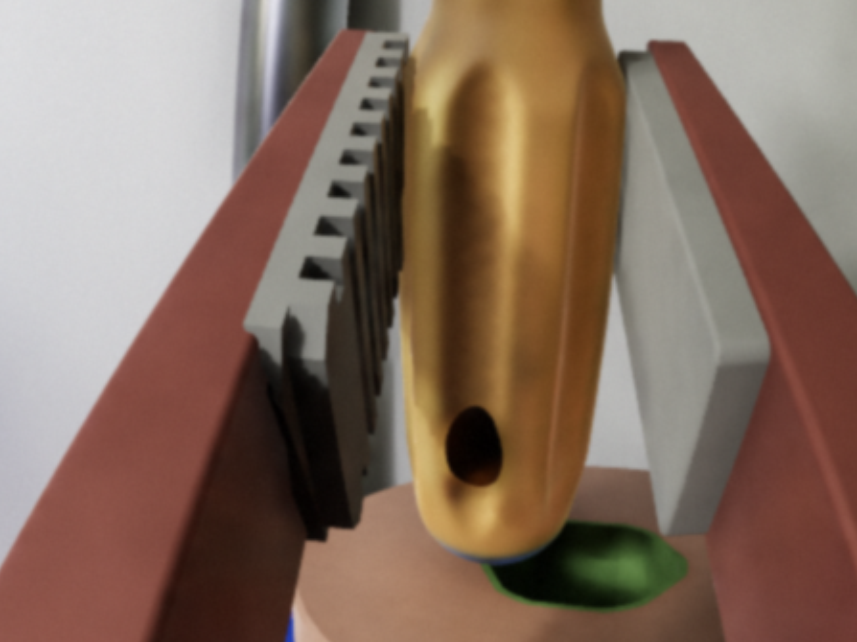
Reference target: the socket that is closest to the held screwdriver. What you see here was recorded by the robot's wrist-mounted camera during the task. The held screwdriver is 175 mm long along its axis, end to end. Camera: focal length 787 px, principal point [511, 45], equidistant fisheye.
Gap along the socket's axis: 2 mm
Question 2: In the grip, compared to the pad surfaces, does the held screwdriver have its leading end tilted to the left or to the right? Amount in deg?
0.6° left
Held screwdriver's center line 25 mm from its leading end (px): [500, 355]
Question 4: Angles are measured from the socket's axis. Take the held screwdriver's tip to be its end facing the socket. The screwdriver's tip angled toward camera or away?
away
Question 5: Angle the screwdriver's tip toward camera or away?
toward
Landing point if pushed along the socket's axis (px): [491, 547]
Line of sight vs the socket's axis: 61.8°
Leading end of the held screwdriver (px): [492, 533]
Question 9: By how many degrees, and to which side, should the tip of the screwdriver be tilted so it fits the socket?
1.7° to the right
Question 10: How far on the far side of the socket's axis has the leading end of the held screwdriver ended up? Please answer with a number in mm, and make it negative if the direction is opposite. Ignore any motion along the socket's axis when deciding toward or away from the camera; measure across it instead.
3
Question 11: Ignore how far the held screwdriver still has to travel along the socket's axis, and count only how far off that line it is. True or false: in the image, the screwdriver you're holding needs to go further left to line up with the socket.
False
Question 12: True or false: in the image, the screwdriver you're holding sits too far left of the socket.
True
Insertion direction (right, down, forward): [-0.03, 0.99, -0.16]
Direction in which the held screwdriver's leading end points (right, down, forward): [-0.05, 0.99, 0.13]
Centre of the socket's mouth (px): [581, 560]
